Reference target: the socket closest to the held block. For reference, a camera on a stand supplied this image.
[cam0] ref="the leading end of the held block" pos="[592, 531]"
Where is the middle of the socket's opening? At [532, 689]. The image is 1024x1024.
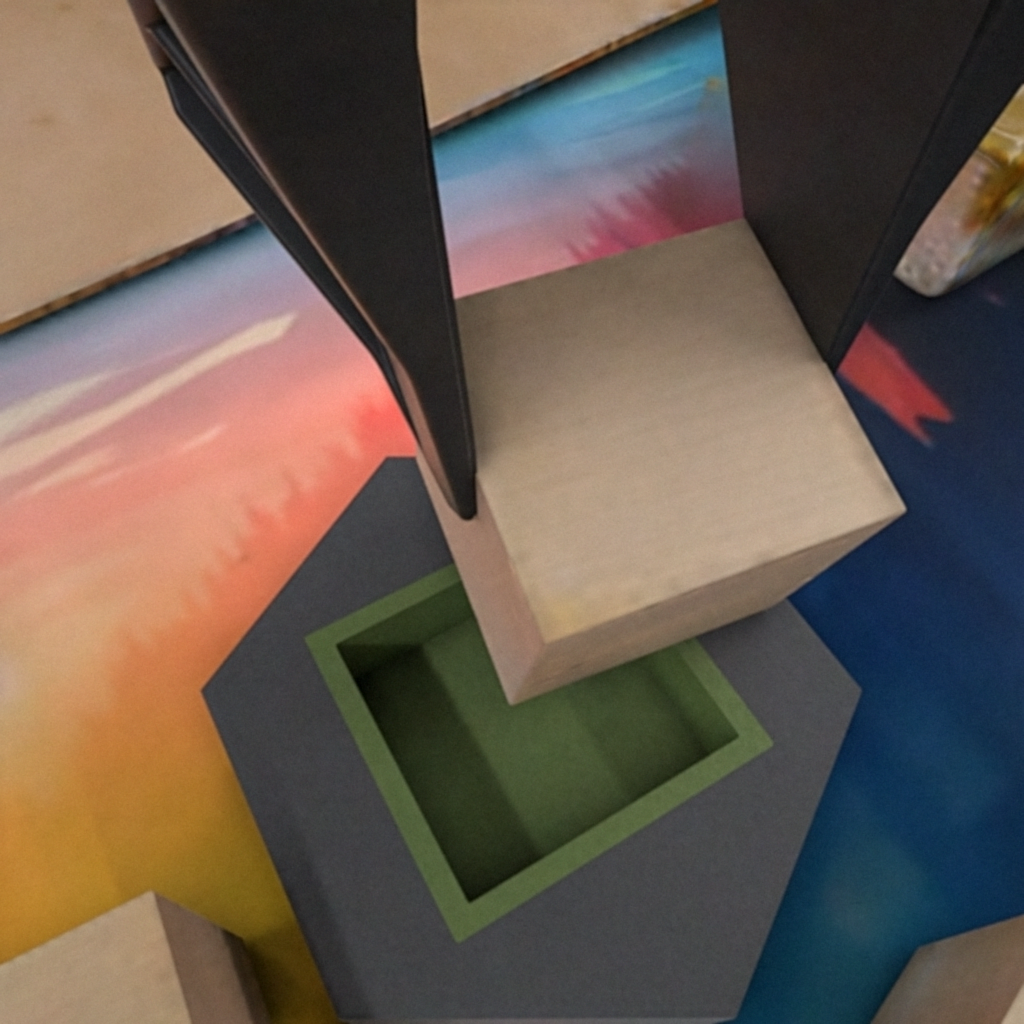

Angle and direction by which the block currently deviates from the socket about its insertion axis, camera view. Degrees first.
9° clockwise
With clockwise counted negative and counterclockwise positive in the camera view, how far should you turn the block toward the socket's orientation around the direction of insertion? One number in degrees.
+9°
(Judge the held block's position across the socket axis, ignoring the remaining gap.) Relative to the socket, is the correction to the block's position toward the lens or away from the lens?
Toward the lens
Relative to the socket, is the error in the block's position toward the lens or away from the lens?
Away from the lens
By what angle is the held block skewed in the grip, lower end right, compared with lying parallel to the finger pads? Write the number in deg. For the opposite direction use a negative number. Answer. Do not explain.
-1
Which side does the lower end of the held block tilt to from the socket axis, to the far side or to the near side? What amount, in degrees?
Far side, 11°
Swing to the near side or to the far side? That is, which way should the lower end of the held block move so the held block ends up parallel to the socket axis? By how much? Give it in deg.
Near side, 11°
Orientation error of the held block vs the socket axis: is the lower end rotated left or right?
Left
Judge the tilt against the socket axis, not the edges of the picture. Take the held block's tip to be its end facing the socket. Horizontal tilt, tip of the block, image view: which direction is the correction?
Right
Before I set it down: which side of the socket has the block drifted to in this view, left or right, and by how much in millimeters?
Right, 8.3 millimeters
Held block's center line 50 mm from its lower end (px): [644, 429]
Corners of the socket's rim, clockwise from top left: [334, 644], [582, 519], [740, 736], [468, 904]
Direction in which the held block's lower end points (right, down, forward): [-0.09, 0.35, 0.93]
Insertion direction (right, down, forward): [-0.01, 0.53, 0.85]
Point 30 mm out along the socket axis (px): [536, 627]
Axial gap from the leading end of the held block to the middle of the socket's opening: 0.77 cm
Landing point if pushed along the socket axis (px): [589, 548]
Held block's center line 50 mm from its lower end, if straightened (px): [617, 378]
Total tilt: 12°
